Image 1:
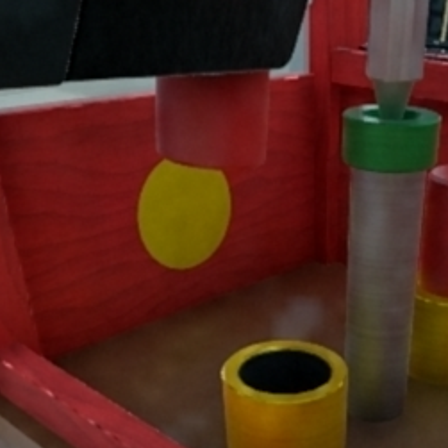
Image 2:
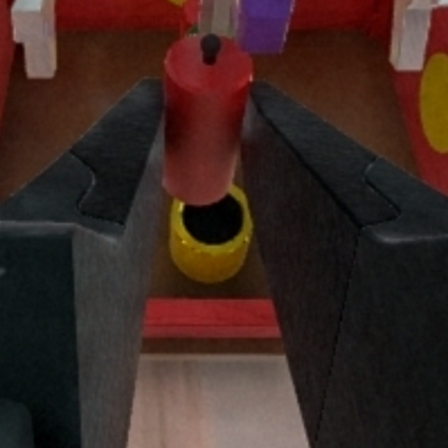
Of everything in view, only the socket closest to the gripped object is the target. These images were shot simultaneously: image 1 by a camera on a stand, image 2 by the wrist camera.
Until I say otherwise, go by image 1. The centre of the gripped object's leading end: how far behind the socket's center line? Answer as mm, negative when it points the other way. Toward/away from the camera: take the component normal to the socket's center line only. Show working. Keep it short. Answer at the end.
Image 1: lower end at [211, 159], socket at [285, 368]
Image 2: lower end at [196, 175], socket at [212, 214]
Let g be the gap along the axis, d the offset away from image 1's camera, and s the offset to the right in image 1
s ≈ -9.1 mm
In image 1 it looks 27.5 mm out along the axis: 0.87 g + 0.49 d + 0.02 s = 27.5
In image 2 it looks -4.1 mm across the axis (right is positive): -0.85 d + 0.53 s = -4.1
Solving: g = 32.3 mm, d = -0.9 mm
Answer: -0.9
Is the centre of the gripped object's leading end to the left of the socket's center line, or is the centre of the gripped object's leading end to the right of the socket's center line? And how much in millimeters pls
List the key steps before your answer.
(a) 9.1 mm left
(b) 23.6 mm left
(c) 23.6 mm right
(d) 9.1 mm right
Lower end at [211, 159], socket at [285, 368]
Gap along the axis ≈ 32.3 mm
Pushed straight in, it lands at [227, 373]
Its miss has a component of 57.7 px to the left
Scale that way ≈ 6.36 px/mm
Offset = 57.7 / 6.36 = 9.1 mm
Answer: a
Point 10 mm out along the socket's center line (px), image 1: [284, 311]
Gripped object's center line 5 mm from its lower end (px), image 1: [212, 118]
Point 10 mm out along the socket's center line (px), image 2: [214, 195]
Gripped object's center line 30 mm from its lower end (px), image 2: [208, 68]
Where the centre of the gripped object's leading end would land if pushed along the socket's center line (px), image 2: [190, 243]
